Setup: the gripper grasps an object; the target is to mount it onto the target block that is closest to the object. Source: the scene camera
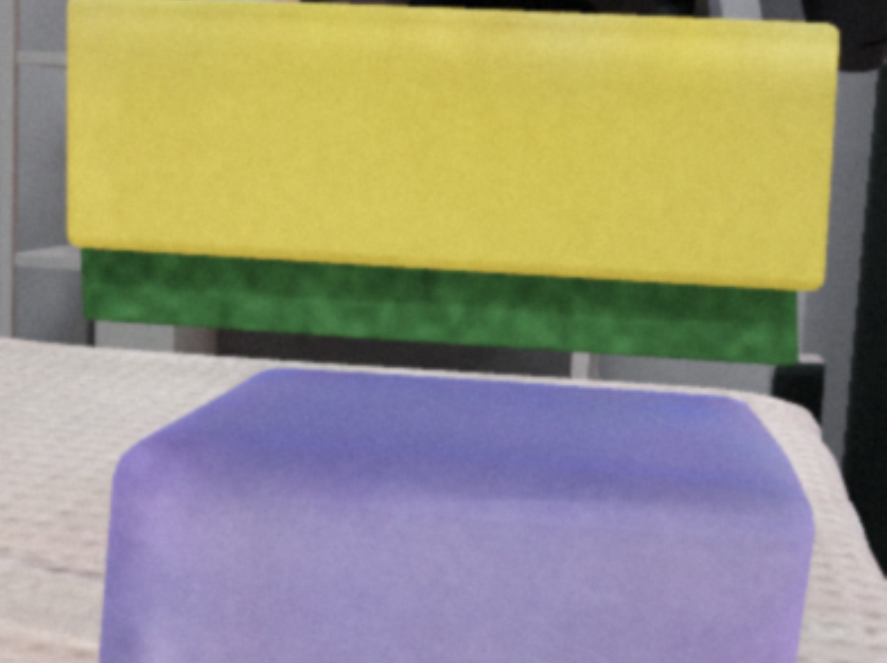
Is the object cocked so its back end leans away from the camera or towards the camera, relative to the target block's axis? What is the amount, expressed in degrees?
1° towards
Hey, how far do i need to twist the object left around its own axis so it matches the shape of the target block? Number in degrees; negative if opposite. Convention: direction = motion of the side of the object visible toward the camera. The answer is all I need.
3
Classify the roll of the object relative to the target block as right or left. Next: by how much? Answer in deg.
3° right
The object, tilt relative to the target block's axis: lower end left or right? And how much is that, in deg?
1° left
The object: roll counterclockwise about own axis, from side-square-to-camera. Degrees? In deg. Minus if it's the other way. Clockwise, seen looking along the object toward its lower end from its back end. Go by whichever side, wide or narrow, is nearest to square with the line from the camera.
-3
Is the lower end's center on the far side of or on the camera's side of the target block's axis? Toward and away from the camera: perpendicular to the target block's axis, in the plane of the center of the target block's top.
far side
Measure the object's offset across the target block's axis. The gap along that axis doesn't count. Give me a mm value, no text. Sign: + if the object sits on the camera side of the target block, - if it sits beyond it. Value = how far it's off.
-5.0
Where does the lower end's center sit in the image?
[460, 285]
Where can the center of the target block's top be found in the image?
[483, 415]
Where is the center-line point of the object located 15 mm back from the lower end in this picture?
[468, 159]
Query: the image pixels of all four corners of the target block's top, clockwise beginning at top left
[115, 445], [266, 359], [762, 392], [811, 499]
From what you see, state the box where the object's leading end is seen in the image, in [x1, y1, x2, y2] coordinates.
[70, 236, 806, 370]
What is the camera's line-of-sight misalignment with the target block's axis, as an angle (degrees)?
80
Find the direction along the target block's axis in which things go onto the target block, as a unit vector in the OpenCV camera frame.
[-0.04, 0.99, 0.16]
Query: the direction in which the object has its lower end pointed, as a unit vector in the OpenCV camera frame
[-0.05, 0.98, 0.18]
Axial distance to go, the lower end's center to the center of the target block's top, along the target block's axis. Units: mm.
14.8 mm
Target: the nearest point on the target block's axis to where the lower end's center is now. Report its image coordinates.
[489, 290]
